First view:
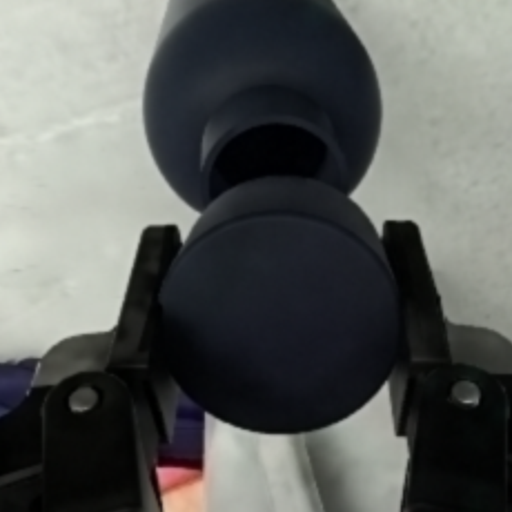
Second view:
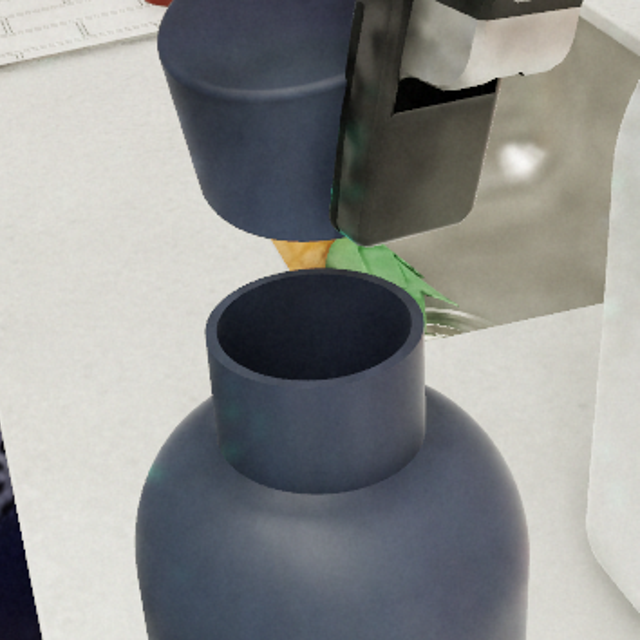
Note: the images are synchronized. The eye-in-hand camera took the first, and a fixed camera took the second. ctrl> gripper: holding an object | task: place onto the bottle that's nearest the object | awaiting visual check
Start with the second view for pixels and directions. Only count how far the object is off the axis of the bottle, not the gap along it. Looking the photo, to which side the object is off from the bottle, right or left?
Right
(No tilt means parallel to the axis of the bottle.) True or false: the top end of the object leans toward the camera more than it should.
True
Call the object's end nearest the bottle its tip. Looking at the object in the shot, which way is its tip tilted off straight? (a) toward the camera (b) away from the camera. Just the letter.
b
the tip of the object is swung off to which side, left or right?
right
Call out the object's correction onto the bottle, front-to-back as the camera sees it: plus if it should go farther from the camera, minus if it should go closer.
-2.3 mm
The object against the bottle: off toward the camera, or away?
away
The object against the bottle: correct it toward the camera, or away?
toward the camera
